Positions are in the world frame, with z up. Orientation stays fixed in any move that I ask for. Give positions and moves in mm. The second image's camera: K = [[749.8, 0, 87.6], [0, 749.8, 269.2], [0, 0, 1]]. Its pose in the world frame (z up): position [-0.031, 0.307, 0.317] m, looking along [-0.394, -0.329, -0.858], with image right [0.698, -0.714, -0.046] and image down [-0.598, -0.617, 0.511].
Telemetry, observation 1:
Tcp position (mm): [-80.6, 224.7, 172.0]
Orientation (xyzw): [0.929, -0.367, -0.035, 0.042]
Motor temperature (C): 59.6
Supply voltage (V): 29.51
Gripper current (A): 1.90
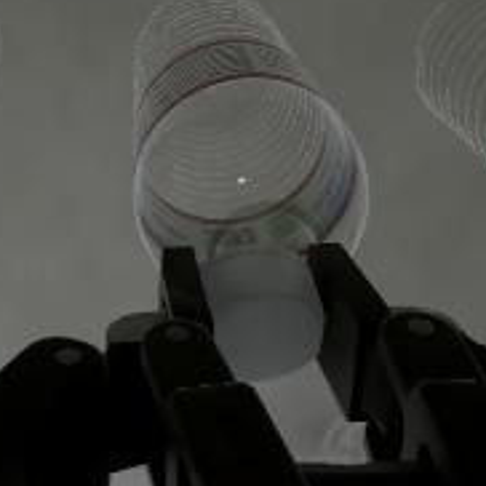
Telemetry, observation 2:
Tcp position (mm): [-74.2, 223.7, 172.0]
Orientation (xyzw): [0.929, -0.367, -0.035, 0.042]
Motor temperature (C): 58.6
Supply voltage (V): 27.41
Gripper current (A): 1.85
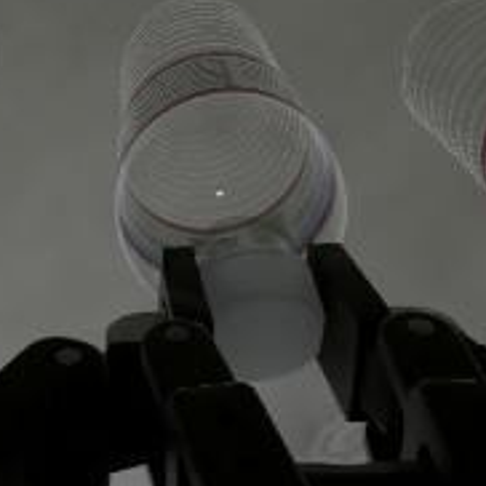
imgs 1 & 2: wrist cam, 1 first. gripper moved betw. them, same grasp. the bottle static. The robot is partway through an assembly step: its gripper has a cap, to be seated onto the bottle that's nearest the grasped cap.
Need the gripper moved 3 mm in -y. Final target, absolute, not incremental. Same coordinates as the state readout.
[-74.2, 220.7, 172.0]
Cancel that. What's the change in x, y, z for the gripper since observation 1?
[6.4, -1.0, 0.0]
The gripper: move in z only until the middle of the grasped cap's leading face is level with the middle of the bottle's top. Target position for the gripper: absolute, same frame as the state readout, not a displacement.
[-74.2, 223.7, 155.7]
